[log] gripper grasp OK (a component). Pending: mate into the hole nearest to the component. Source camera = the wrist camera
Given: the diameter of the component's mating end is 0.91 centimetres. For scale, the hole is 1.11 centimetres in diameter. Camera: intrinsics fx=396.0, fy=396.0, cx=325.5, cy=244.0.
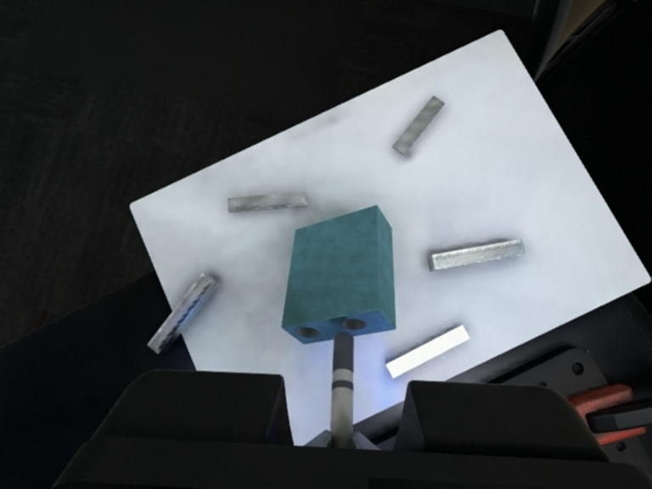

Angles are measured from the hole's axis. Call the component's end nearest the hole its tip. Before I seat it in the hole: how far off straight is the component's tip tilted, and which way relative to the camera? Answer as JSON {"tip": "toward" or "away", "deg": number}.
{"tip": "away", "deg": 8}

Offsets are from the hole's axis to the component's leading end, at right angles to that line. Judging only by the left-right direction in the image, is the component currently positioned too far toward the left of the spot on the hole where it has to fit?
Yes
